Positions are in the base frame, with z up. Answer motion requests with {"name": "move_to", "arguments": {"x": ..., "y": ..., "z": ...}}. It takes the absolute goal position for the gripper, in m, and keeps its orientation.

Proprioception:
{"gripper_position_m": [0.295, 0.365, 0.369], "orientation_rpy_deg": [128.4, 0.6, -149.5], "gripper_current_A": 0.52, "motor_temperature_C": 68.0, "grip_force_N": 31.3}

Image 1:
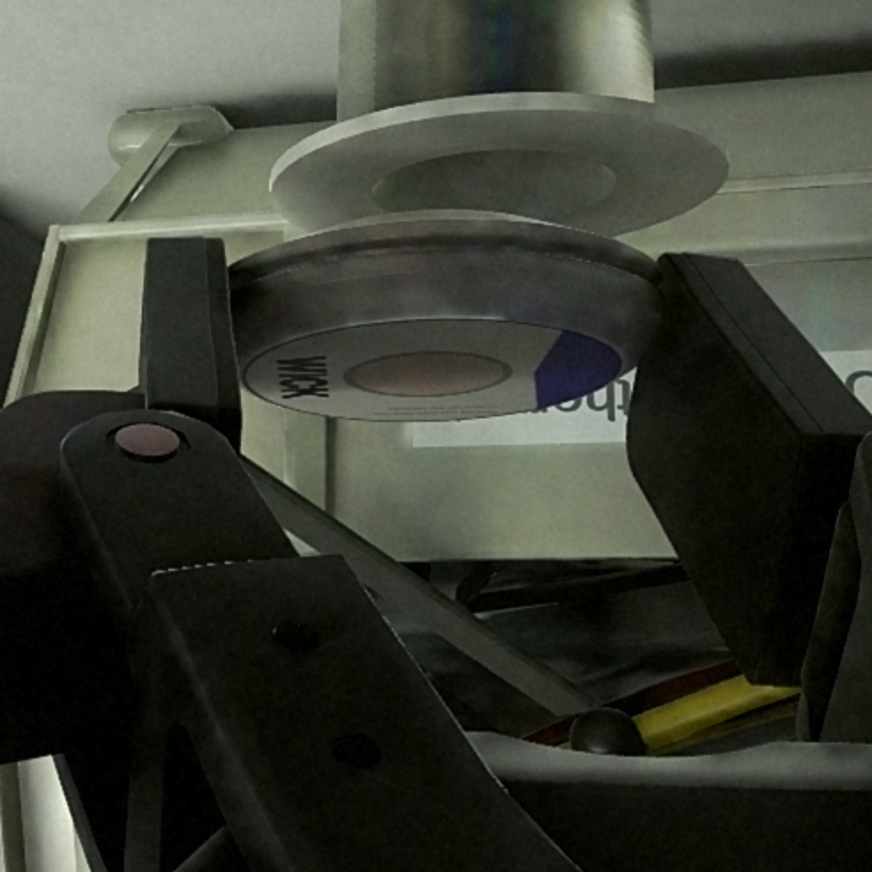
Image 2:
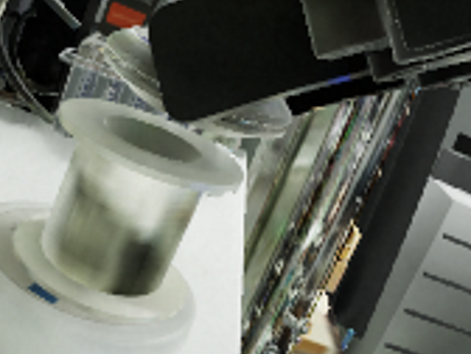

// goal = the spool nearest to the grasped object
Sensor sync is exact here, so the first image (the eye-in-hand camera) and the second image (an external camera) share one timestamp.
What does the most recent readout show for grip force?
31.3 N
